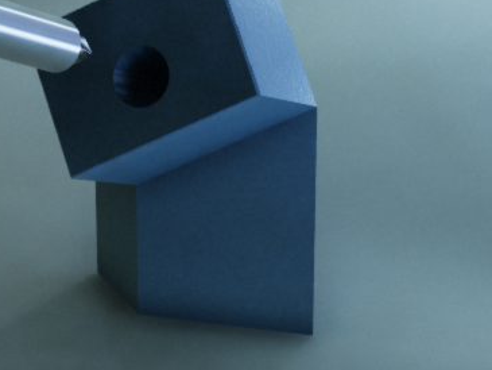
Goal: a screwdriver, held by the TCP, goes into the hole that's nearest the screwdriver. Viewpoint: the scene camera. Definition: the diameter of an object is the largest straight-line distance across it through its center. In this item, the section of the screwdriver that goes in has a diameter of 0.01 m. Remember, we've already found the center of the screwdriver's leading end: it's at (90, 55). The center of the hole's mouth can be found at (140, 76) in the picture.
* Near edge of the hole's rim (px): (168, 82)
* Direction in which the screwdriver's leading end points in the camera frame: [0.46, 0.18, 0.87]
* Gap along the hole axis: 22 mm
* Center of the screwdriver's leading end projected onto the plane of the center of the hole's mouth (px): (143, 66)
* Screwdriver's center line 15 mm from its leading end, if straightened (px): (51, 47)
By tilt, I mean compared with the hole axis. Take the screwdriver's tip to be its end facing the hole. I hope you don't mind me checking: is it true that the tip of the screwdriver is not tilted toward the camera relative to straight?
No
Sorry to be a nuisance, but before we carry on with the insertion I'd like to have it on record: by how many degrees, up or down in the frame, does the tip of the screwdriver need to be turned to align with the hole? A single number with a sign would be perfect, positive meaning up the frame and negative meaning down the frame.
+2°
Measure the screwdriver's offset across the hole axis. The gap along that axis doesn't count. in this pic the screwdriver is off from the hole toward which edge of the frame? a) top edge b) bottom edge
a
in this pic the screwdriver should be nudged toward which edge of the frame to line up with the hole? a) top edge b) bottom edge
b
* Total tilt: 5°
